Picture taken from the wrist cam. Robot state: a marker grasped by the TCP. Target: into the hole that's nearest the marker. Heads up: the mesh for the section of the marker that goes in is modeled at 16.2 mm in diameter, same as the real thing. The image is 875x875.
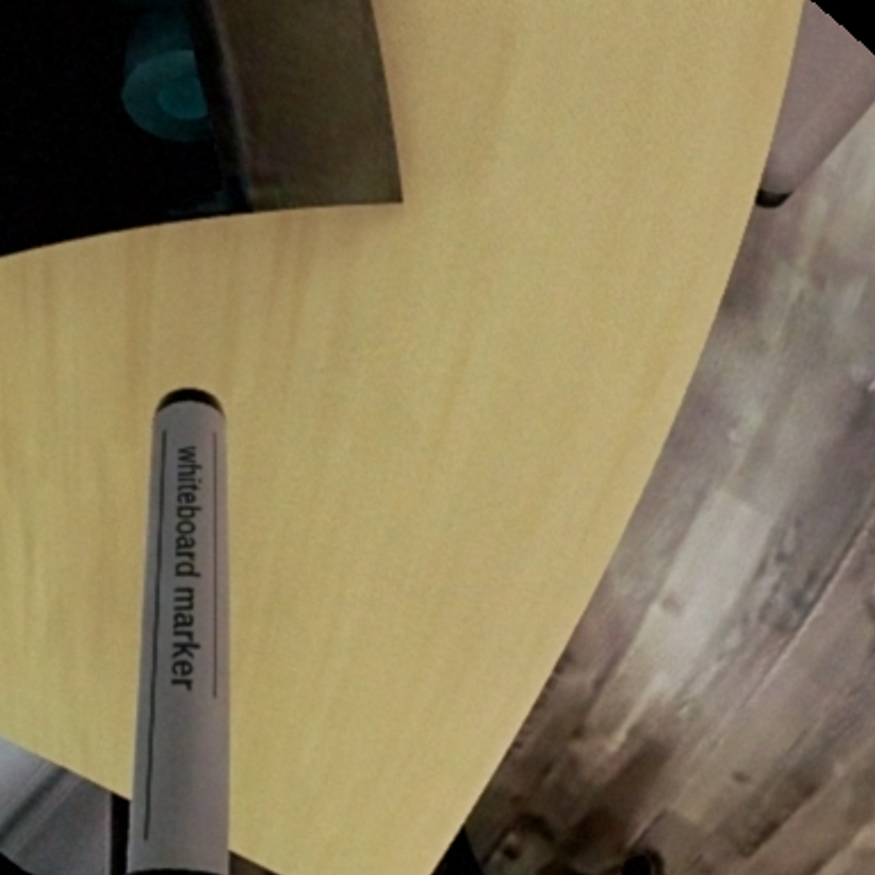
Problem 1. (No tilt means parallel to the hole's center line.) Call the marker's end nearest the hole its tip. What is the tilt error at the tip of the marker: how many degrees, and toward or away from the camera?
14° away from the camera

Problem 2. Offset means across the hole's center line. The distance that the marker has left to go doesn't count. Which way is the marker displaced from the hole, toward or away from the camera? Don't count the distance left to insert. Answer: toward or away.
away
